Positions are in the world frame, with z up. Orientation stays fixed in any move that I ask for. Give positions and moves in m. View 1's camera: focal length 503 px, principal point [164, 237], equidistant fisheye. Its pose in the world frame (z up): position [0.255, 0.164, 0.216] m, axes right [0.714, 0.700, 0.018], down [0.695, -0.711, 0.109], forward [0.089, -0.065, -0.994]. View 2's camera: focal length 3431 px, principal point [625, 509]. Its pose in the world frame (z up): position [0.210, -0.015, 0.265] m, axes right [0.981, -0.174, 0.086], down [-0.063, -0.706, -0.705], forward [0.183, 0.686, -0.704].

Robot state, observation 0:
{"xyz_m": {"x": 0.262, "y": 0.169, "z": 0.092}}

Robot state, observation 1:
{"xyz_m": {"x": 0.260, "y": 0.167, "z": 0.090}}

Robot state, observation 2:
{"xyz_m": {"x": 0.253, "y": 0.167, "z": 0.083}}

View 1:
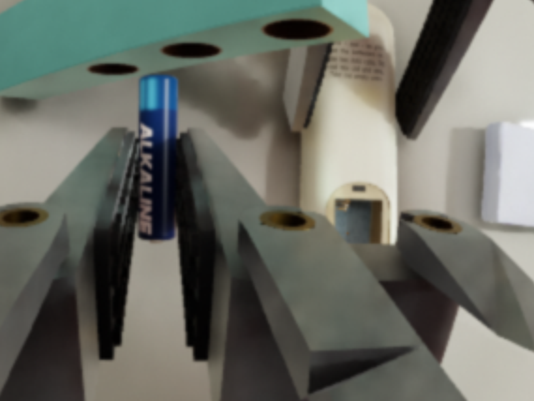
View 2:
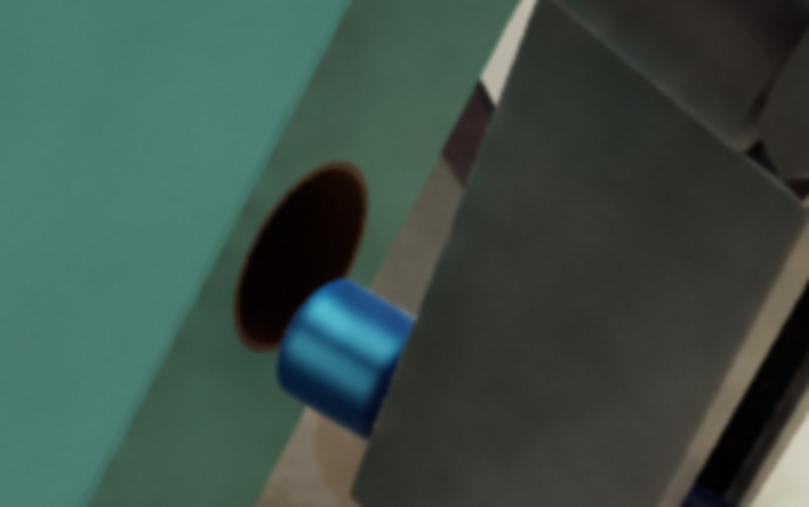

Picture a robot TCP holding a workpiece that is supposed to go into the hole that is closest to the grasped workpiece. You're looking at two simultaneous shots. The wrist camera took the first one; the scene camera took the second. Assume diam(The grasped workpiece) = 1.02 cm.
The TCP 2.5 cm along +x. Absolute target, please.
{"x": 0.278, "y": 0.167, "z": 0.083}
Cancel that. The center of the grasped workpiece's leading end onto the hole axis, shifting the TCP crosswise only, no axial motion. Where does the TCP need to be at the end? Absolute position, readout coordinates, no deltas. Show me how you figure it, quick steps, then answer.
Now at {"x": 0.253, "y": 0.167, "z": 0.083}
Move by {"x": 0.006, "y": 0.006, "z": -0.003}
x: 0.253 + 0.006 = 0.259
y: 0.167 + 0.006 = 0.173
z: 0.083 - 0.003 = 0.080
Final answer: {"x": 0.259, "y": 0.173, "z": 0.080}
